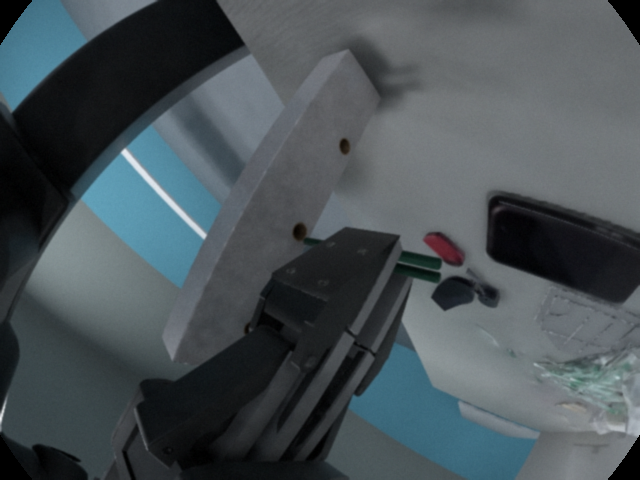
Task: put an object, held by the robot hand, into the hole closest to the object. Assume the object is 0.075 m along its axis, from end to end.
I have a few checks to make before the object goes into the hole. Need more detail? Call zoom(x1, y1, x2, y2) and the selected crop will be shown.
zoom(250, 200, 350, 300)
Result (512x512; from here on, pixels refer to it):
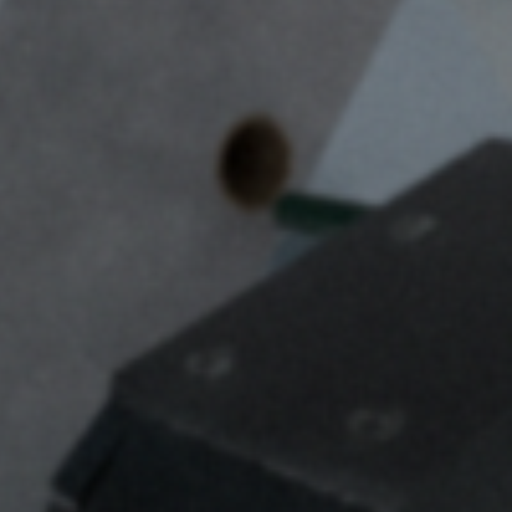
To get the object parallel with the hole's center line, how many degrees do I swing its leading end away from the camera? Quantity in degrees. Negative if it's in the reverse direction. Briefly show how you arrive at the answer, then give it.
If it were straight, the object would be seen about 43° from end-on
It's seen about 42° from end-on
Its back end leans 43 - 42 = 1° closer to the camera, so its leading end points farther from the camera
Final answer: -1
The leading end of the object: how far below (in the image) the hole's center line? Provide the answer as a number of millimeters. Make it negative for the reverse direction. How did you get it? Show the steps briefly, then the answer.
Leading end at (283, 210), hole at (255, 163)
Gap along the axis ≈ 5.7 mm
Pushed straight in, it lands at (249, 198)
Its miss has a component of 34.9 px down in the image
Scale that way ≈ 9.27 px/mm
Offset = 34.9 / 9.27 = 3.8 mm
Final answer: 3.8
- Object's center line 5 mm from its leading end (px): (315, 217)
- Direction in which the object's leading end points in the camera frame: [-0.70, -0.15, 0.70]
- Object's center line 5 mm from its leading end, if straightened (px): (315, 221)
